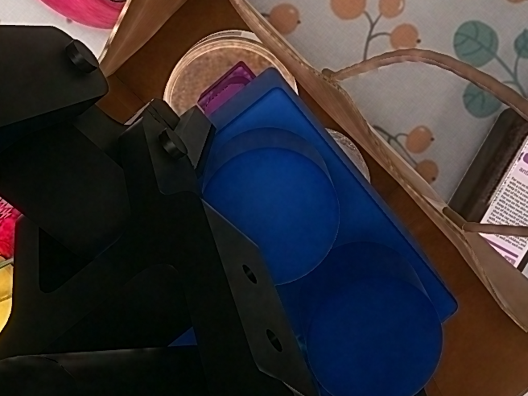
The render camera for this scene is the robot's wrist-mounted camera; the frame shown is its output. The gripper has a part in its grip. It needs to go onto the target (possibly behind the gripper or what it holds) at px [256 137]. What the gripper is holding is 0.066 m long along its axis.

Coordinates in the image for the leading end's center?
[254, 231]
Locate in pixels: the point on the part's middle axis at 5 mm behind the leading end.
[254, 238]
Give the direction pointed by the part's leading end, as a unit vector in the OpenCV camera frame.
[-0.07, -0.08, 0.99]
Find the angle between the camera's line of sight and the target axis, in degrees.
14°
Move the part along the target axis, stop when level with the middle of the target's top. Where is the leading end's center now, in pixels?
[257, 107]
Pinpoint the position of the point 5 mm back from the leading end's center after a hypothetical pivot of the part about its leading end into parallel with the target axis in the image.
[254, 238]
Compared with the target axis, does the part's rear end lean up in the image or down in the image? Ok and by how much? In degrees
up, 2°
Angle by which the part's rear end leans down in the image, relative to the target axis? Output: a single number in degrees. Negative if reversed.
-2
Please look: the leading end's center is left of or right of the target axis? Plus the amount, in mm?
right, 0.4 mm
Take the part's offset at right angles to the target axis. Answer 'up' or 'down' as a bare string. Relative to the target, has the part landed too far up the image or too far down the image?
up
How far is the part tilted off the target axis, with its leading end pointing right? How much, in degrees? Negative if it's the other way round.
-1
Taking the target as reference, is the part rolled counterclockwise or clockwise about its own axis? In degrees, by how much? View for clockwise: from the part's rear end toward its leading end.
clockwise, 1°
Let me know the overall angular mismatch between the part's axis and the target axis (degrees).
2°
